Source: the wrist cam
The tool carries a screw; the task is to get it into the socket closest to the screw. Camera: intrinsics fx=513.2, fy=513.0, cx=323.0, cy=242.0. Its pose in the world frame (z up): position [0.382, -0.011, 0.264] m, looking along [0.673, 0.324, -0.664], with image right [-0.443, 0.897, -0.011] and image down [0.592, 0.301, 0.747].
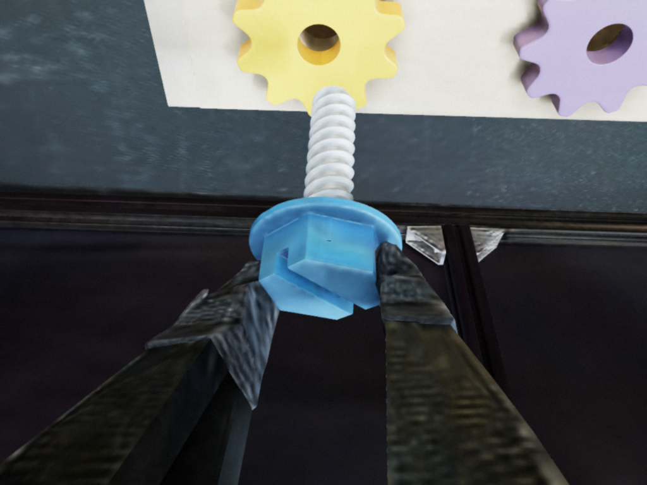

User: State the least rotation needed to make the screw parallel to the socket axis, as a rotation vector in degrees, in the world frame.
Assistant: [2, -9, 0]

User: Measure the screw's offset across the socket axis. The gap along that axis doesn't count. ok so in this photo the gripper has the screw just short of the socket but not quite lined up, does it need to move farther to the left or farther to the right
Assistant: farther to the left

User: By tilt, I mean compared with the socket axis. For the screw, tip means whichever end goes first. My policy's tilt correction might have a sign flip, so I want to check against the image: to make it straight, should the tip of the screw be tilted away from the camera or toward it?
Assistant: The tip should be tilted away from the camera.

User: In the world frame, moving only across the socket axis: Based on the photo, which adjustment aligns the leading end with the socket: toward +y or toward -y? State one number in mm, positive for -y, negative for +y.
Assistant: +4.2

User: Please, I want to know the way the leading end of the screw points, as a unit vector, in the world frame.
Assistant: [-0.15, -0.03, -0.99]

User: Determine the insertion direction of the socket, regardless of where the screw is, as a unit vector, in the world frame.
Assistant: [0.00, 0.00, -1.00]

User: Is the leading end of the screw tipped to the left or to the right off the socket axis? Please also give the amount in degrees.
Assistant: Right, 2 degrees

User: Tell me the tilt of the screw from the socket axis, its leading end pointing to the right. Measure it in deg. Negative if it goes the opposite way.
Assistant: +2

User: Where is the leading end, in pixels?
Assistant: (332, 101)

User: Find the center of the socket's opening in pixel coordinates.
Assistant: (318, 45)

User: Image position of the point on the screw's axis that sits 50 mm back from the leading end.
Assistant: (322, 256)

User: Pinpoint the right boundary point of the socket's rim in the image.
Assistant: (340, 45)

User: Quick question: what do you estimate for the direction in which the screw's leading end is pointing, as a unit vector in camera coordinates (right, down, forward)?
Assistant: [0.05, -0.84, 0.54]

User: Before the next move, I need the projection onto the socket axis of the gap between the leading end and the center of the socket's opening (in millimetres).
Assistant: 28.9 mm

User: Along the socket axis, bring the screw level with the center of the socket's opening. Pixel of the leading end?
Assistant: (331, 49)

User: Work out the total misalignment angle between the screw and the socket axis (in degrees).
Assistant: 9 degrees
